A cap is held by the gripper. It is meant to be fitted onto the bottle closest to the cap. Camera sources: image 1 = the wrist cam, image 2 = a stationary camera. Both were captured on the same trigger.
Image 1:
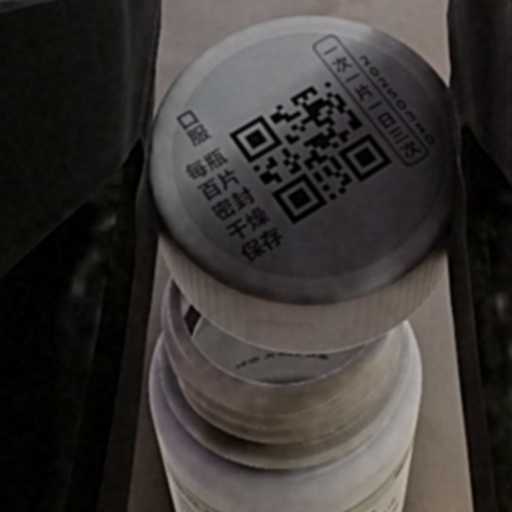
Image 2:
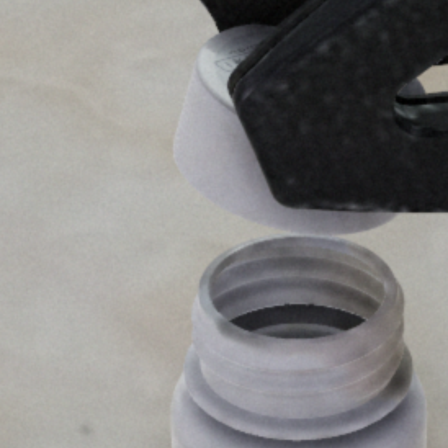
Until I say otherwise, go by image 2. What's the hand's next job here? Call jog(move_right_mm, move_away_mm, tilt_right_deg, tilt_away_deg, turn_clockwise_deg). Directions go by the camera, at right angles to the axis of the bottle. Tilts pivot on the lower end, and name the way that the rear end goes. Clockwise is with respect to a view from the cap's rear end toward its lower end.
jog(0.6, -2.4, -12, -2, 0)
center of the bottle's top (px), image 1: (284, 290)
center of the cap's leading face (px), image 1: (310, 205)
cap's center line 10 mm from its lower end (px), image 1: (310, 155)
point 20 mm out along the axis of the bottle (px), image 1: (279, 161)
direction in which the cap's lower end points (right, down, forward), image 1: [-0.07, 0.50, 0.86]
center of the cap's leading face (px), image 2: (291, 170)
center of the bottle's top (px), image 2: (298, 285)
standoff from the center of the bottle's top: 14 mm
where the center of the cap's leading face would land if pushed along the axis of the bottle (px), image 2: (292, 273)
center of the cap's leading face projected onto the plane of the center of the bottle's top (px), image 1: (310, 288)
